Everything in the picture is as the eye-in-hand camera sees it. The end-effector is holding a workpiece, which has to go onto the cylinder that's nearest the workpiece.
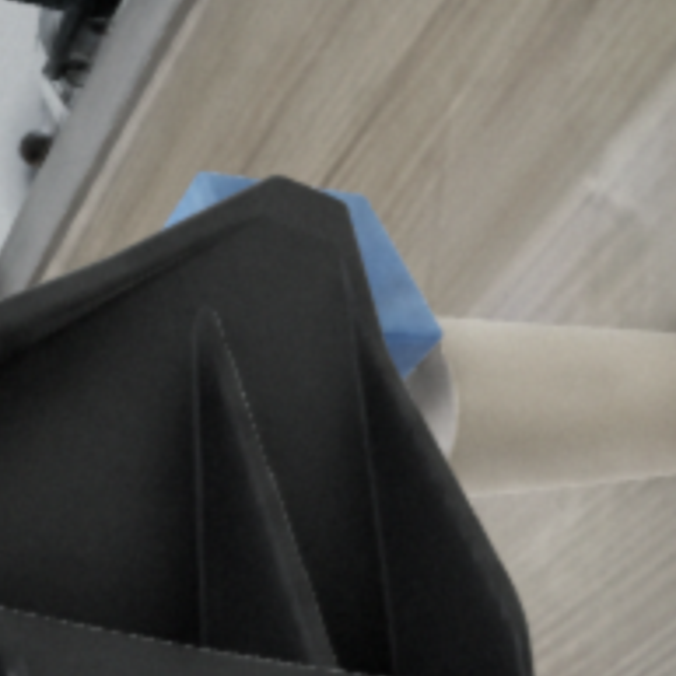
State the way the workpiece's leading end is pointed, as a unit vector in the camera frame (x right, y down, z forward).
[0.82, 0.08, 0.57]
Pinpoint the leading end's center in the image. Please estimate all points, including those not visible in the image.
(348, 327)
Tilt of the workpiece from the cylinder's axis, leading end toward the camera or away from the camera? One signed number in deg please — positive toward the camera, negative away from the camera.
1
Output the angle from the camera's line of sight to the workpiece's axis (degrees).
49 degrees
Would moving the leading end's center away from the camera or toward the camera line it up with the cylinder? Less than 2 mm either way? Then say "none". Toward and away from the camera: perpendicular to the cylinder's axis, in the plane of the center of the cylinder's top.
Away
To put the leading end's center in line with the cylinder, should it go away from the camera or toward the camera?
Away
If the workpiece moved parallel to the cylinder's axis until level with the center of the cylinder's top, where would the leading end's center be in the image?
(403, 330)
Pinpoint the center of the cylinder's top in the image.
(385, 409)
